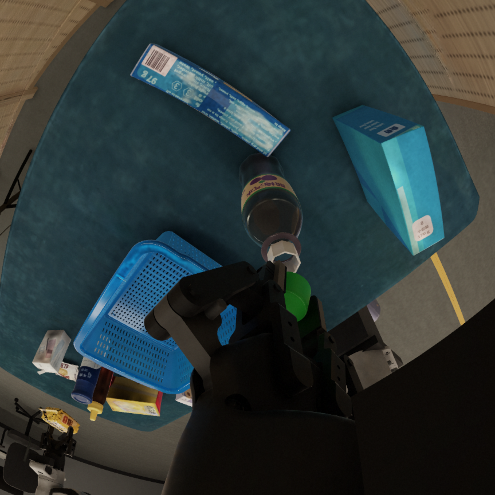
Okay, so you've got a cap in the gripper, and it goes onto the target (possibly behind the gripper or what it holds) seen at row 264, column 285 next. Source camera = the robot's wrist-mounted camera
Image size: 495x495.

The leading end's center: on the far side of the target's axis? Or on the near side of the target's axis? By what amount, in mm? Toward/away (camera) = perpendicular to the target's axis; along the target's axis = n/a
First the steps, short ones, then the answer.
Leading end at [289, 289], target at [285, 264]
Gap along the axis ≈ 32.1 mm
Pushed straight on, it lands at [282, 262]
Its miss has a component of 2.8 px to the near side
Scale that way ≈ 1.01 px/mm
Offset = 2.8 / 1.01 = 2.8 mm
Answer: near side, 2.8 mm
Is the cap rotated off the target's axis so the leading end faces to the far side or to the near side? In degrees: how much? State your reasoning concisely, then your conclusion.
Leading end at [289, 289]
10 mm back along its center line: [286, 298]
If it were straight, that would be at [291, 299]
The difference has a component of 1.3 px to the near side
At about 1.06 px/mm, that's 1.3 / 1.06 = 1.2 mm
Its tail end leans asin(1.2 / 10) = 7° that way, so its leading end points to the far side
Answer: far side, 7 degrees
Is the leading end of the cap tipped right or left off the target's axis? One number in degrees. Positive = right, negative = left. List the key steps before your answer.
Leading end at [289, 289]
10 mm back along its center line: [286, 298]
If it were straight, that would be at [291, 299]
The difference has a component of 4.8 px left
At about 1.49 px/mm, that's 4.8 / 1.49 = 3.2 mm
Its tail end leans asin(3.2 / 10) = 19° that way, so its leading end points right
Answer: +19
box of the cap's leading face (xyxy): [267, 271, 311, 306]
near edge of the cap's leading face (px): [285, 271]
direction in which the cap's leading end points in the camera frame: [0.26, -0.57, 0.78]
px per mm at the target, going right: 1.3
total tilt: 20 degrees
